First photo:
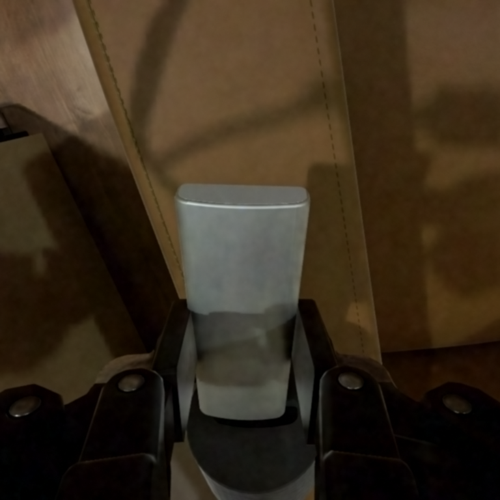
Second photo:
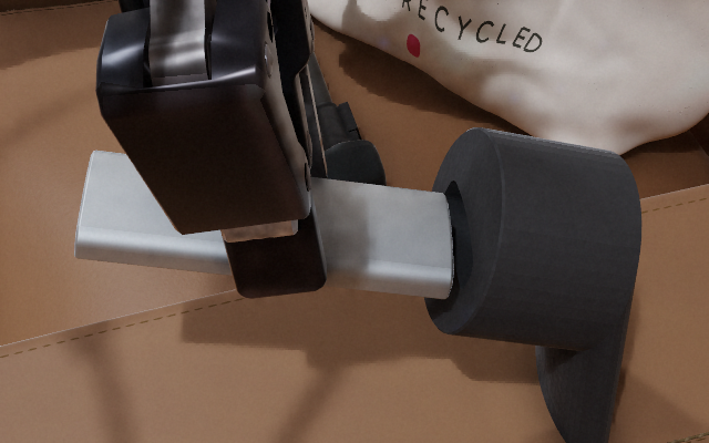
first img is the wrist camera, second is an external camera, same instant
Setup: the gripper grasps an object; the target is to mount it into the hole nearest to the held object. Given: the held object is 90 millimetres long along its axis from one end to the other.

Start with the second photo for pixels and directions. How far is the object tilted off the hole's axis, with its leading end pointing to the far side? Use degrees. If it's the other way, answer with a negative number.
-9
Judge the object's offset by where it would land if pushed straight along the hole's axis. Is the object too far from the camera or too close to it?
Too close to the camera, by 3.1 mm.
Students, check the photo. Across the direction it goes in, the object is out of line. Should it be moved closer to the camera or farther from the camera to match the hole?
Farther
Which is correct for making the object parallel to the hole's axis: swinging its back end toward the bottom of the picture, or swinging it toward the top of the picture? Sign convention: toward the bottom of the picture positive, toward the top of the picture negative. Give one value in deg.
-2
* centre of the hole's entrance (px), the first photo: (255, 413)
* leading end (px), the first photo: (242, 408)
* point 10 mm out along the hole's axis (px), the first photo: (253, 401)
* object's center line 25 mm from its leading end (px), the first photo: (242, 367)
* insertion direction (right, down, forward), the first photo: [0.08, 0.72, 0.69]
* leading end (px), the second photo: (447, 241)
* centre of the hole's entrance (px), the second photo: (458, 230)
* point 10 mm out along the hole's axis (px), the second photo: (422, 224)
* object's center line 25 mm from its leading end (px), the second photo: (349, 230)
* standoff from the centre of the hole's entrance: 3.7 mm
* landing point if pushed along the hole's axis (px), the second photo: (461, 243)
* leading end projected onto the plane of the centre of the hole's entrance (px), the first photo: (243, 412)
